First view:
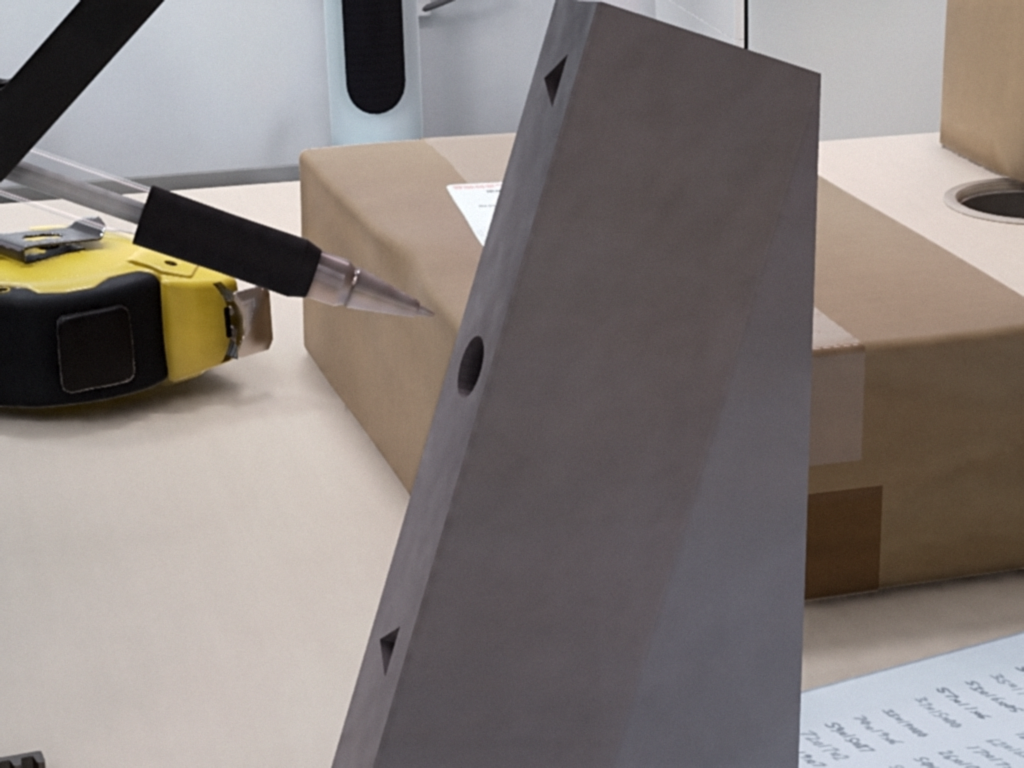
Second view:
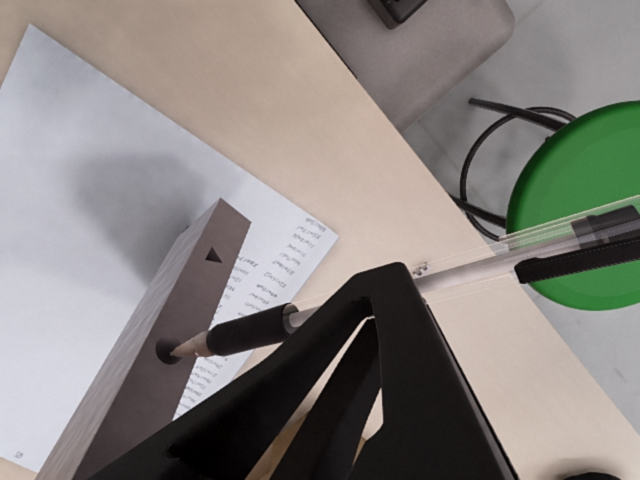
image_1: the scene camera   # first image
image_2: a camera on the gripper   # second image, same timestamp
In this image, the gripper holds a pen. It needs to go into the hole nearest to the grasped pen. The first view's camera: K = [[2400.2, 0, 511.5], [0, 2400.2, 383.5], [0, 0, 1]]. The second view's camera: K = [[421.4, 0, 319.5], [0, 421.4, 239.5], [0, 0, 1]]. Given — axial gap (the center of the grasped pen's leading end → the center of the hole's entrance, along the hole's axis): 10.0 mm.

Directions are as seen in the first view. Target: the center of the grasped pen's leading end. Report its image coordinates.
(434, 315)
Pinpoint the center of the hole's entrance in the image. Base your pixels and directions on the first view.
(470, 366)
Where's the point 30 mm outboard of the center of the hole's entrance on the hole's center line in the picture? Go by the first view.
(311, 325)
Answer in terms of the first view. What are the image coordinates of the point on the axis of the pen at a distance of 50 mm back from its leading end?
(158, 219)
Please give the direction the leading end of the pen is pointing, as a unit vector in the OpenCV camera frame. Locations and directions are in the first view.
[0.94, 0.32, 0.15]
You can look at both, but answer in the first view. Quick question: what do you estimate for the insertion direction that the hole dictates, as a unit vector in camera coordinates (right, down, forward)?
[0.90, 0.24, 0.36]
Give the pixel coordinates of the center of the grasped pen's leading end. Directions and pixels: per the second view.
(170, 354)
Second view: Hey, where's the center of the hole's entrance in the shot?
(169, 349)
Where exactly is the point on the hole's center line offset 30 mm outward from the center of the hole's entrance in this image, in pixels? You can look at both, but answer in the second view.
(215, 318)
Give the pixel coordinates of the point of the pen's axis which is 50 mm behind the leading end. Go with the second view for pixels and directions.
(284, 323)
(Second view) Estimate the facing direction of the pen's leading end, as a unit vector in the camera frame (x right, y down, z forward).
[-0.83, 0.31, 0.47]
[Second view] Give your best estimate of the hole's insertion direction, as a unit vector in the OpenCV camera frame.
[-0.70, 0.49, 0.52]
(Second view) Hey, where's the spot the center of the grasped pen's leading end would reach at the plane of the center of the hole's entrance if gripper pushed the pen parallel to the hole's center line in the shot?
(156, 363)
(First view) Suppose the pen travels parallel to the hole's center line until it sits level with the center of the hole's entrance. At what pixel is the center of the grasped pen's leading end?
(486, 329)
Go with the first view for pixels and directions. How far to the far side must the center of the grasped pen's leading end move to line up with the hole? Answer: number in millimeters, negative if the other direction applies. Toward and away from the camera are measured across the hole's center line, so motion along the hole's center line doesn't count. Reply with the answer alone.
2.8
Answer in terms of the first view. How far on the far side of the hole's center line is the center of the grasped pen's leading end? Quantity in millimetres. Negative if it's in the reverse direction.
-2.8
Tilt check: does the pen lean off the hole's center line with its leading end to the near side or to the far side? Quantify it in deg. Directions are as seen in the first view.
Near side, 12°
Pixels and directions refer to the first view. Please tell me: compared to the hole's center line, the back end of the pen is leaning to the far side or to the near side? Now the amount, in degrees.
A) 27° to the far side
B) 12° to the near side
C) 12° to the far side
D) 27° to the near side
C
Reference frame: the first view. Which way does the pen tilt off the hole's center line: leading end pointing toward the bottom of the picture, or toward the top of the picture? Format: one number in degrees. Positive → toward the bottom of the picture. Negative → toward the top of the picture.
4
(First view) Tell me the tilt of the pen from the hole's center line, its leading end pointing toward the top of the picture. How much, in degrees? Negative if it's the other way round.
-4
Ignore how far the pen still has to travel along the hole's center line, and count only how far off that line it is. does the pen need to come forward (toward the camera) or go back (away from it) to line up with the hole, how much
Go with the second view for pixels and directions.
back, 7.5 mm
